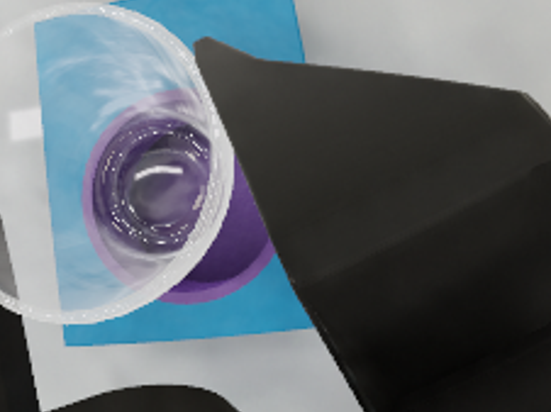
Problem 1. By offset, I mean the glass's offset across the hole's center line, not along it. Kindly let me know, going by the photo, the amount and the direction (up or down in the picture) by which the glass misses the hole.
Up, 2 mm

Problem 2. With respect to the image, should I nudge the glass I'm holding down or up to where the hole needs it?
down

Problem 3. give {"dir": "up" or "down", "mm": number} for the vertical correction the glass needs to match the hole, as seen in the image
{"dir": "down", "mm": 2}

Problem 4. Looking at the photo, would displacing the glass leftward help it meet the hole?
No
